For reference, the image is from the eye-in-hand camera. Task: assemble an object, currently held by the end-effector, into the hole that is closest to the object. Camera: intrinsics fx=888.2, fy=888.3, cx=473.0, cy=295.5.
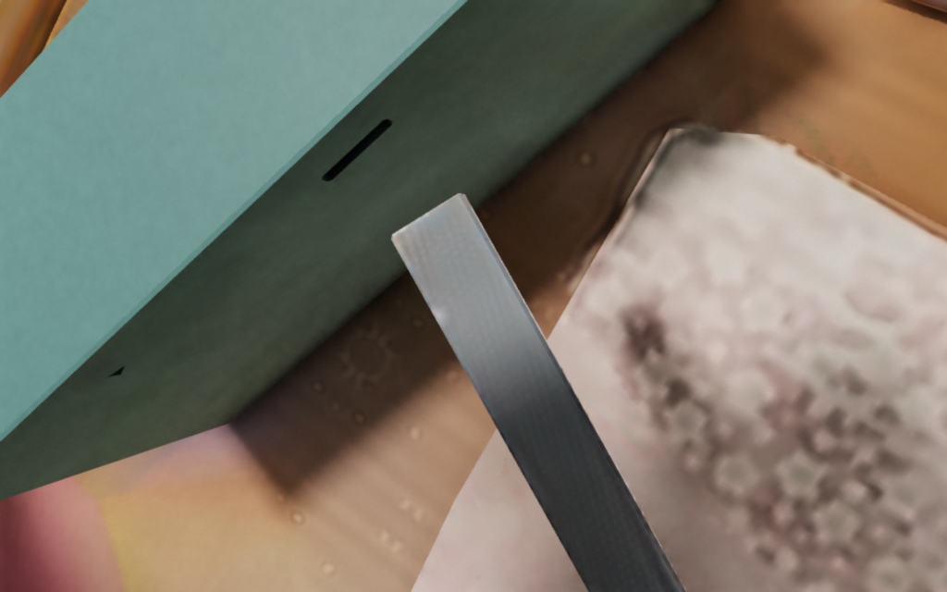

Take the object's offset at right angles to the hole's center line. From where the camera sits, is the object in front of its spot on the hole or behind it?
in front
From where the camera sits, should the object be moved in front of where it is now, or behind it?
behind
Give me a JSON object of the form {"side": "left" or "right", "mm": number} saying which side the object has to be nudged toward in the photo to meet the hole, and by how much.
{"side": "left", "mm": 1.9}
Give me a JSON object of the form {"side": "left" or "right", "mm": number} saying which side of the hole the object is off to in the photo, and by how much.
{"side": "right", "mm": 1.9}
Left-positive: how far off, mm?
-1.9 mm
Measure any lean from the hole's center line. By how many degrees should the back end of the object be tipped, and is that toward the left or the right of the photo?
8°, toward the right.
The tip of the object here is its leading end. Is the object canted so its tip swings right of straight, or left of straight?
Right
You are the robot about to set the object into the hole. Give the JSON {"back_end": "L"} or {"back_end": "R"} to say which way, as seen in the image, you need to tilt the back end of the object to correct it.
{"back_end": "R"}
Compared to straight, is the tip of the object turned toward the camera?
Yes
